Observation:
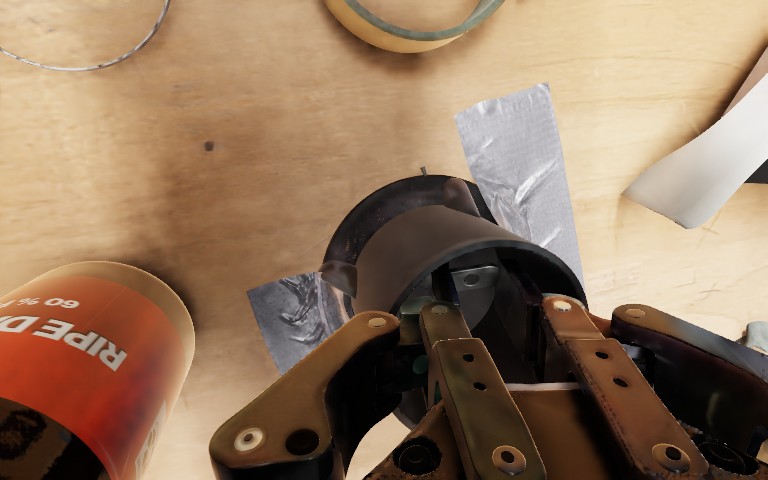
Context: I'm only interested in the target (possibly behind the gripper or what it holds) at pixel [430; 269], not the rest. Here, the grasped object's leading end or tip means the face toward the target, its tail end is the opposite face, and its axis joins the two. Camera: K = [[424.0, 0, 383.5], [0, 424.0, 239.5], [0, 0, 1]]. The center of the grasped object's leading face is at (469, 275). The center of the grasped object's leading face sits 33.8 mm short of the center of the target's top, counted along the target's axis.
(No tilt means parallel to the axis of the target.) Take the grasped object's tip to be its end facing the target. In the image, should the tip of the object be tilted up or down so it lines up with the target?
down

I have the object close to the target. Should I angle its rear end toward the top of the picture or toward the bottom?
Top

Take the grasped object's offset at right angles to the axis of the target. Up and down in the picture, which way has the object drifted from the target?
Up

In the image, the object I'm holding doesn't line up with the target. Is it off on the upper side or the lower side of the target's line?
upper

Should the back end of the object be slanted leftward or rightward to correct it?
It should be slanted rightward.

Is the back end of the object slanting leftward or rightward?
It slants leftward.

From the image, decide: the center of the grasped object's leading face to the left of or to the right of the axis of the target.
Right

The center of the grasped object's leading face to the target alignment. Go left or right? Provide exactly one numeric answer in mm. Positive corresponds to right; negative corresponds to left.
-5

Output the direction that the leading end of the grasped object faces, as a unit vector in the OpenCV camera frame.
[0.00, -0.47, 0.88]

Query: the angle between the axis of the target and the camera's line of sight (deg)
26°

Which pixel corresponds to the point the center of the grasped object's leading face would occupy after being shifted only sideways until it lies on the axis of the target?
(456, 295)

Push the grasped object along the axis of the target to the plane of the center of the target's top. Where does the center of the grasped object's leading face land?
(441, 252)
